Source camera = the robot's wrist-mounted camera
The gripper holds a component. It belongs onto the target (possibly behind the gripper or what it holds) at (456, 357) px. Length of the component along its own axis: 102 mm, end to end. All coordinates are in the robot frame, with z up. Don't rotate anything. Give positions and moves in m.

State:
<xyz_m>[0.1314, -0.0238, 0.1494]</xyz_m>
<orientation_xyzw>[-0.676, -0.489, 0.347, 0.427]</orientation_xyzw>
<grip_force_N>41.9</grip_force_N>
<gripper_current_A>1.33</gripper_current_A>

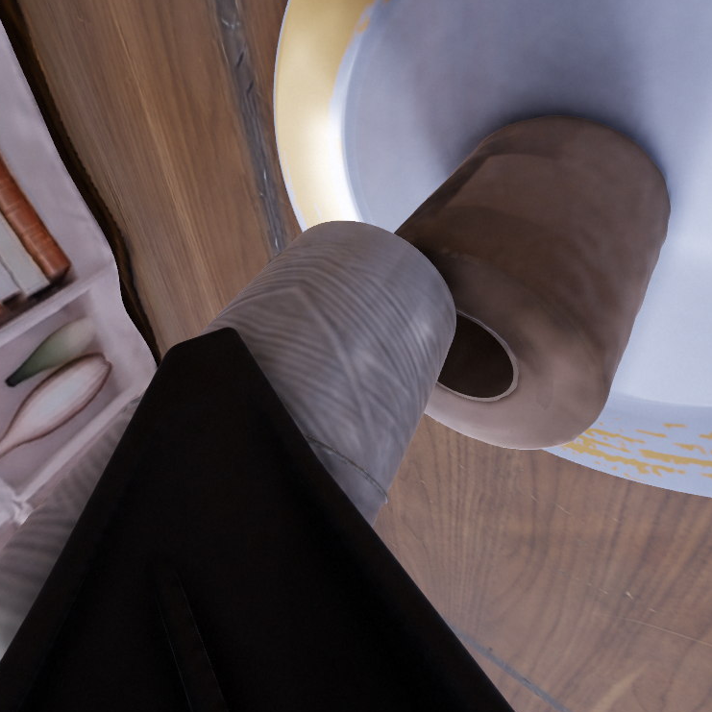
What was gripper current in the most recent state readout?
1.33 A
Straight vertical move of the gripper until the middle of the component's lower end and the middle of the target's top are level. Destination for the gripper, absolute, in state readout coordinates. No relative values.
[0.1314, -0.0238, 0.1429]
